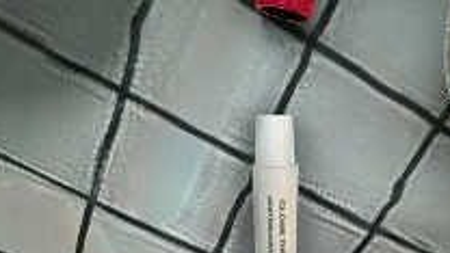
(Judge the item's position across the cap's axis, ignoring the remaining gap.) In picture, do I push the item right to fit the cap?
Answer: No
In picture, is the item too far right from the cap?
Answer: Yes
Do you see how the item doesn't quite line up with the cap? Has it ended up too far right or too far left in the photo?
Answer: It's ended up too far right.
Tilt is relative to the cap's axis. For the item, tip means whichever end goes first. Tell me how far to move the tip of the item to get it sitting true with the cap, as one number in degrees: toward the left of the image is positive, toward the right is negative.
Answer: -12°
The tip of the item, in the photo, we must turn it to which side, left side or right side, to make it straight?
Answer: right
